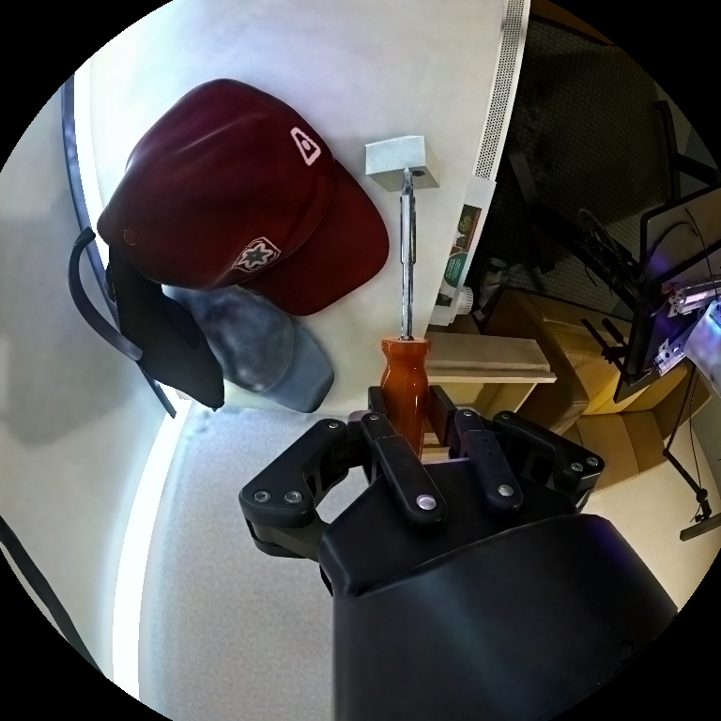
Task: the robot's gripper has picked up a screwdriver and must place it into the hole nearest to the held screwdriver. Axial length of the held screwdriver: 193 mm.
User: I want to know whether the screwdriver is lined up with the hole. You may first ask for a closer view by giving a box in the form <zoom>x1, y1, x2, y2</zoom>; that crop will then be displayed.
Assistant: <zoom>360, 120, 460, 220</zoom>
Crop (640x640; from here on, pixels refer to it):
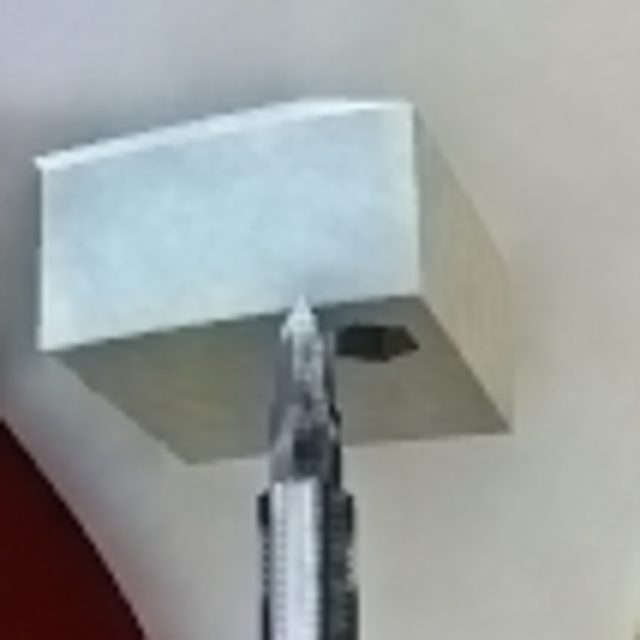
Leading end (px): (301, 301)
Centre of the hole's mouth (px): (370, 342)
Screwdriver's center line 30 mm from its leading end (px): (308, 580)
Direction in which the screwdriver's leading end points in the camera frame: [0.01, -0.98, -0.21]
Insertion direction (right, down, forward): [0.02, -0.98, -0.22]
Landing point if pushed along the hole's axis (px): (301, 270)
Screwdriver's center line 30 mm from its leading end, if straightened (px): (304, 581)
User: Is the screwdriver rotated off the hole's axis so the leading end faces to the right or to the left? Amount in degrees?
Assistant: Left, 1°
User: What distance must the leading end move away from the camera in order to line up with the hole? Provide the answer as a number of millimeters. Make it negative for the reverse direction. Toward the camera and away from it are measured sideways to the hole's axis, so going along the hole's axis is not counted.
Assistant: +16.6
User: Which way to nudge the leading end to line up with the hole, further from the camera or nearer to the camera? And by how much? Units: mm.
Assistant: Further, 16.6 mm
